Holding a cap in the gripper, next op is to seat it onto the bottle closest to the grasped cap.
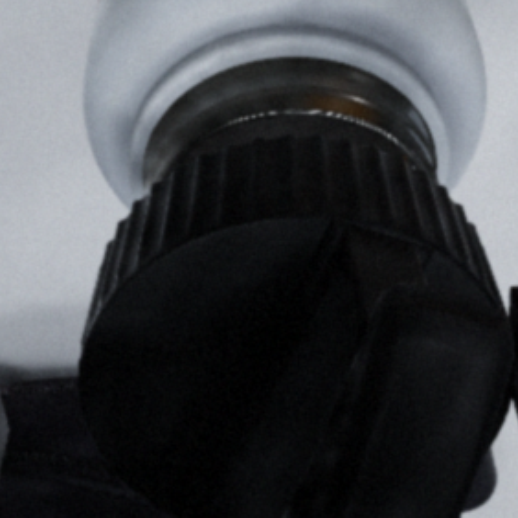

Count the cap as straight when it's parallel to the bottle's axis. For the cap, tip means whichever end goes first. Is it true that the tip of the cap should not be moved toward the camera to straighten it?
No
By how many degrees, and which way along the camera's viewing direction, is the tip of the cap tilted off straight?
8° away from the camera
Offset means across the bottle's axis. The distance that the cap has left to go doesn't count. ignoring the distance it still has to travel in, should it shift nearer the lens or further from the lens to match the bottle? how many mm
further from the lens, 6.4 mm
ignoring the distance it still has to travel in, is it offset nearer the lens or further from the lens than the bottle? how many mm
nearer the lens, 6.4 mm
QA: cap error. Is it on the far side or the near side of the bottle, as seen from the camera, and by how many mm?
Near side, 6.4 mm
